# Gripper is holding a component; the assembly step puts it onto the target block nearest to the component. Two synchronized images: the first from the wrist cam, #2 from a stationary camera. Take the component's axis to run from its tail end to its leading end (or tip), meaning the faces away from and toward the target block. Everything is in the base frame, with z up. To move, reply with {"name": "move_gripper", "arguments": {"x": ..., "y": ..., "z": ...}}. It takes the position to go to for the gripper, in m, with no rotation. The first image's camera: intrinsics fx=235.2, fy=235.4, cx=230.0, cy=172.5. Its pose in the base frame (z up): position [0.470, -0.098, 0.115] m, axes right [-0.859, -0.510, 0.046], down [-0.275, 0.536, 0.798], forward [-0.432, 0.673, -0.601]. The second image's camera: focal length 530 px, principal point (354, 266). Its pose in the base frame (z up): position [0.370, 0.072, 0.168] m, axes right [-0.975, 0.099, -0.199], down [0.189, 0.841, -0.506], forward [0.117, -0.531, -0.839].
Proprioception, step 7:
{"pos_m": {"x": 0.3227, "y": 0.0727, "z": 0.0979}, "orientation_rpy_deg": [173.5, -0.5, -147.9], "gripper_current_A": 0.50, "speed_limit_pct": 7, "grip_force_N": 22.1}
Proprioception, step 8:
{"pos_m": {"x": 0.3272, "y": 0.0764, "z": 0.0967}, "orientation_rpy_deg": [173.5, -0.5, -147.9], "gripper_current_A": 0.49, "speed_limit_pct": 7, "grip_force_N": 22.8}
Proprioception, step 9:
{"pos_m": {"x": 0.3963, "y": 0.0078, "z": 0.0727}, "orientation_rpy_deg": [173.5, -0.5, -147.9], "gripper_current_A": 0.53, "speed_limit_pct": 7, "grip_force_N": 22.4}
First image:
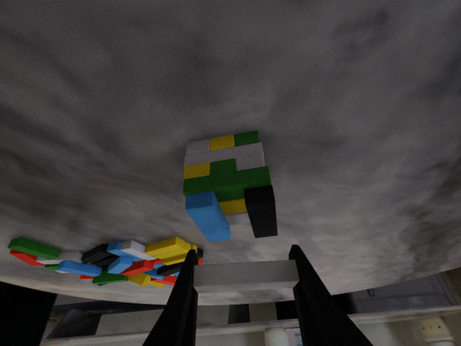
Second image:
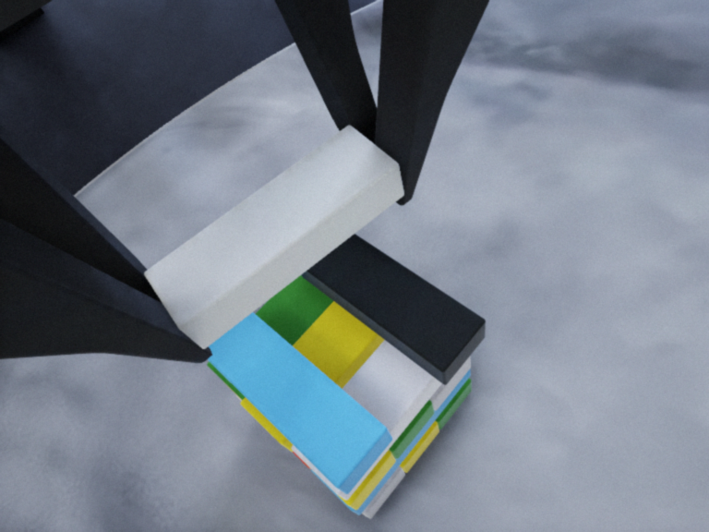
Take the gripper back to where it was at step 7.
{"name": "move_gripper", "arguments": {"x": 0.3227, "y": 0.0727, "z": 0.0979}}
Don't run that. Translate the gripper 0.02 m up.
{"name": "move_gripper", "arguments": {"x": 0.3963, "y": 0.0078, "z": 0.0927}}
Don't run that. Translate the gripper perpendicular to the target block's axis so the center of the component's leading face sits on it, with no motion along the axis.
{"name": "move_gripper", "arguments": {"x": 0.3963, "y": 0.0132, "z": 0.0727}}
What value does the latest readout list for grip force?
22.4 N
